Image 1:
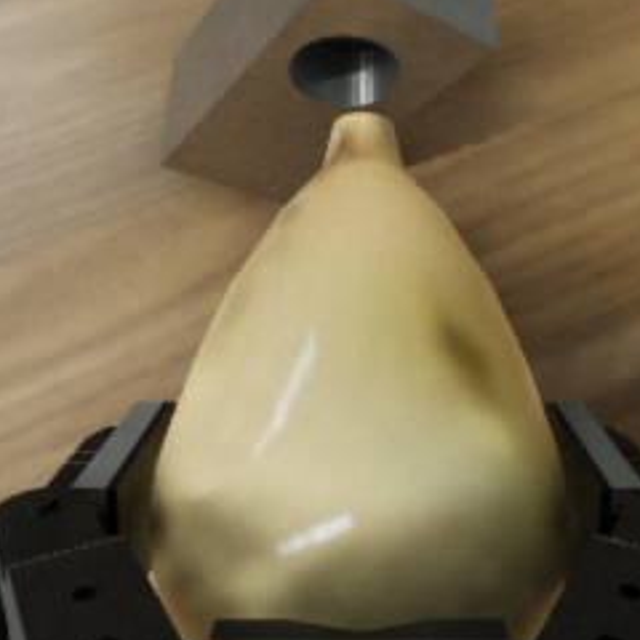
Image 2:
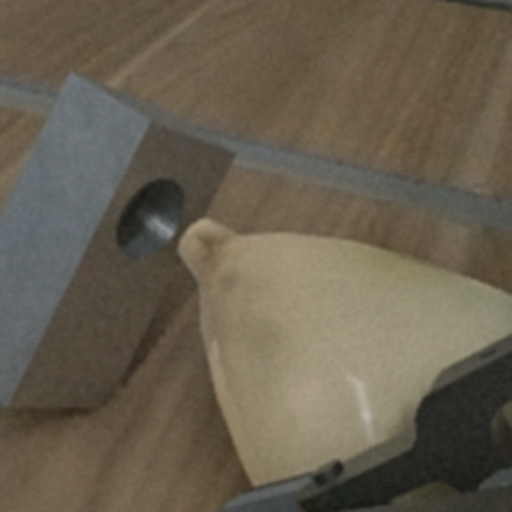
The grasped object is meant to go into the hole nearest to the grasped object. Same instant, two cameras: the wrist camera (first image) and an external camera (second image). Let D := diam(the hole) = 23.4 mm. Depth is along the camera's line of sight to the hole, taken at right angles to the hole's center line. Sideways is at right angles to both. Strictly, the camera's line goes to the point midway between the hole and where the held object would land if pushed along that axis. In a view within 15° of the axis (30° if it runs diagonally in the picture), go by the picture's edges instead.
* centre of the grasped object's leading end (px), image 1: [363, 122]
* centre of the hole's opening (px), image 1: [345, 73]
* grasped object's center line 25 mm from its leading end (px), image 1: [362, 240]
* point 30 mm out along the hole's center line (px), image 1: [342, 200]
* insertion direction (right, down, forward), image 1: [0.00, -0.90, 0.43]
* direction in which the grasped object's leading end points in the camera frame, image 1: [0.00, -0.95, 0.31]
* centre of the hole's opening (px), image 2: [151, 218]
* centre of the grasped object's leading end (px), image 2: [193, 235]
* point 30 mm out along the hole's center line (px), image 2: [231, 278]
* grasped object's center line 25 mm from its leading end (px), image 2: [263, 298]
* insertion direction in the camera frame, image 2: [-0.60, -0.37, 0.71]
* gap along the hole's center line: 12.2 mm
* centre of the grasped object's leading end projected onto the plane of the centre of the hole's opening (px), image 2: [163, 212]
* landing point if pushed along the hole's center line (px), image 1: [363, 73]
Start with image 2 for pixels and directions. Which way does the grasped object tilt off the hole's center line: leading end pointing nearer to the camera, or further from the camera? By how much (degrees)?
6 deg nearer
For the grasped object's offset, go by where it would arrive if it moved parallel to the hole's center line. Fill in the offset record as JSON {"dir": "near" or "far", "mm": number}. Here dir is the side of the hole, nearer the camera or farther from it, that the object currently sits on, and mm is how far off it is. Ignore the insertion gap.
{"dir": "far", "mm": 2.5}
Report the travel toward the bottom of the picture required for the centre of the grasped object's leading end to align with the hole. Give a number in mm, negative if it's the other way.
3.0
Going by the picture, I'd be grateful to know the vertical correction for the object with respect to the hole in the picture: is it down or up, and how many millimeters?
Down, 3.0 mm
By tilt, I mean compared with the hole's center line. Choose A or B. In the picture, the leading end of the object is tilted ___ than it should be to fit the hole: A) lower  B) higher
B
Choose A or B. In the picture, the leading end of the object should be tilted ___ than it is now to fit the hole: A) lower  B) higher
A
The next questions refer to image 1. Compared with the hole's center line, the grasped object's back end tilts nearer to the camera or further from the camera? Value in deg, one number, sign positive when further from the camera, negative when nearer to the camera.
8
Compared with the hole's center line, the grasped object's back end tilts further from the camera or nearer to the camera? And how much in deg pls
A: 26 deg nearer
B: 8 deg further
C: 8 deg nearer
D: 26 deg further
B
